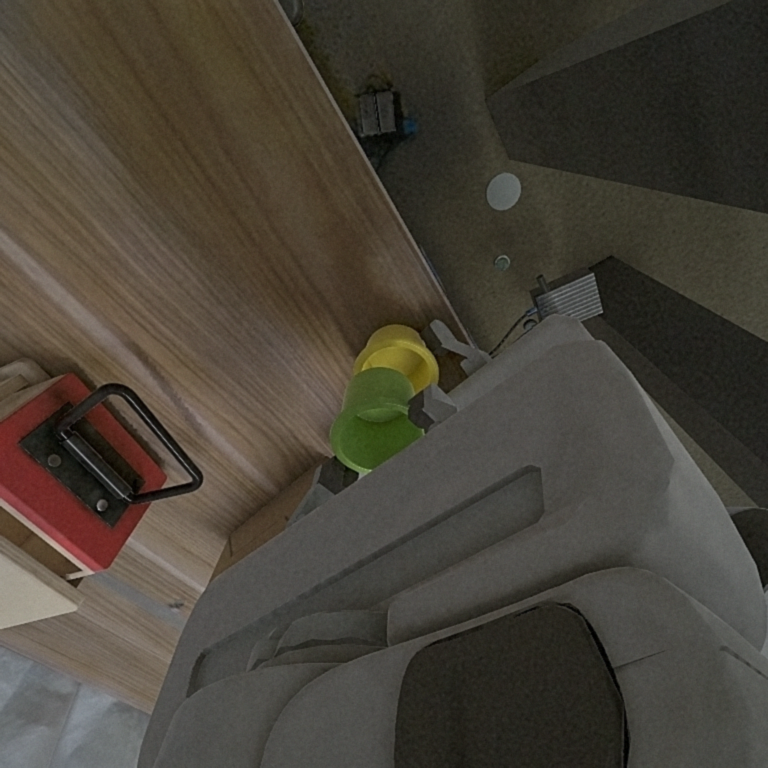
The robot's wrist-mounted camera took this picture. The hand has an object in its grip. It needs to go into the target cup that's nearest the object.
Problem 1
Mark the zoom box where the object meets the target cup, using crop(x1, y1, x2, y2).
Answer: crop(280, 290, 460, 470)
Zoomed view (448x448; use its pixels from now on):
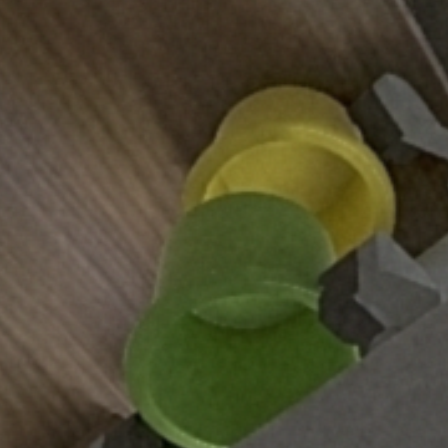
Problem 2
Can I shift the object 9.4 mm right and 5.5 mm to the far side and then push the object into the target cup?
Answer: Not yet. Tilt the object's rear end 3 degrees left and 3 degrees to the near side, pivoting on its leading end. Then make that move, and slide it straight in.
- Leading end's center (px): (247, 263)
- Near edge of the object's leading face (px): (249, 190)
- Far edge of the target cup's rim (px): (284, 290)
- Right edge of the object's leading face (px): (334, 262)
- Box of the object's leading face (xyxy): [160, 190, 333, 328]
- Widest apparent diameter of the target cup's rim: 174 px
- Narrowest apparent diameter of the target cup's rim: 148 px
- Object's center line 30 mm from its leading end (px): (251, 352)
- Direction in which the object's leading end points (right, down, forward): [-0.03, -0.58, 0.81]
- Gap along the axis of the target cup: 29.1 mm
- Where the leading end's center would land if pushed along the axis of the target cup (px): (251, 199)
